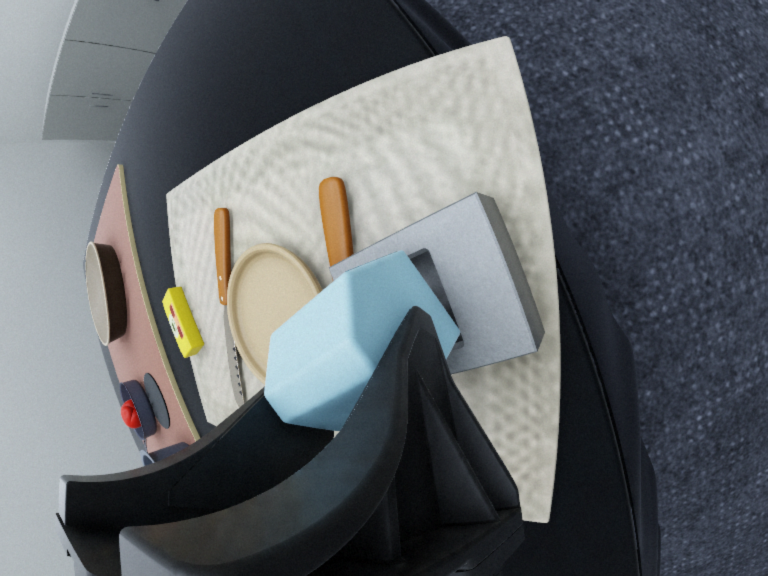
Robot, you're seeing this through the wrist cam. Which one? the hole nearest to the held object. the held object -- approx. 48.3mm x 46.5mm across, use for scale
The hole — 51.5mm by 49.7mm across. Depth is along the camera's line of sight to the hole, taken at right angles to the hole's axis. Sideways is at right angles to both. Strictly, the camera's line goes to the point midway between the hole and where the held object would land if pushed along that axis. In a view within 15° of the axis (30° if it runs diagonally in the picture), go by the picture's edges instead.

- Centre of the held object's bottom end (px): [396, 315]
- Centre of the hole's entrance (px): [405, 312]
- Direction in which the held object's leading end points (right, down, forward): [0.38, -0.23, 0.89]
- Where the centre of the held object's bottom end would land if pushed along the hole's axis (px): [404, 311]
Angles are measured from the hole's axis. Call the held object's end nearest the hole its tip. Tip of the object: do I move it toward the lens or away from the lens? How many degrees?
Toward the lens, 6°
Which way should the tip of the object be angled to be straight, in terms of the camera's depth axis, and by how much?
Toward the camera, 6°
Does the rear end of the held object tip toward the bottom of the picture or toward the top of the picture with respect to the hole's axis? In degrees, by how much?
Down, 8°
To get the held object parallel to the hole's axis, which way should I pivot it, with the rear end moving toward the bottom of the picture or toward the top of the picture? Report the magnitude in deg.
Up, 8°
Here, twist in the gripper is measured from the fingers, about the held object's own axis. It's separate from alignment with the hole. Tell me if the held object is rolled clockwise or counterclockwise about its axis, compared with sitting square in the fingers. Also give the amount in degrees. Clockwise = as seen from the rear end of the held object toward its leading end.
Counterclockwise, 13°
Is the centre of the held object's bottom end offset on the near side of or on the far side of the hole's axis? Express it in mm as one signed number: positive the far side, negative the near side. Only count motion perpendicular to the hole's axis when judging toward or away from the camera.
0.2
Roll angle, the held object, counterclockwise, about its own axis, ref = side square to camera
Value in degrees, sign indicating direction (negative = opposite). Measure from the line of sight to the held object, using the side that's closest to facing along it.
-6
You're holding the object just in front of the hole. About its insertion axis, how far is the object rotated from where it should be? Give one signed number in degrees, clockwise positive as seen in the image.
-12°
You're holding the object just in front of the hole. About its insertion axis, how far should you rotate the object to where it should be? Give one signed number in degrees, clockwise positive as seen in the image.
+12°
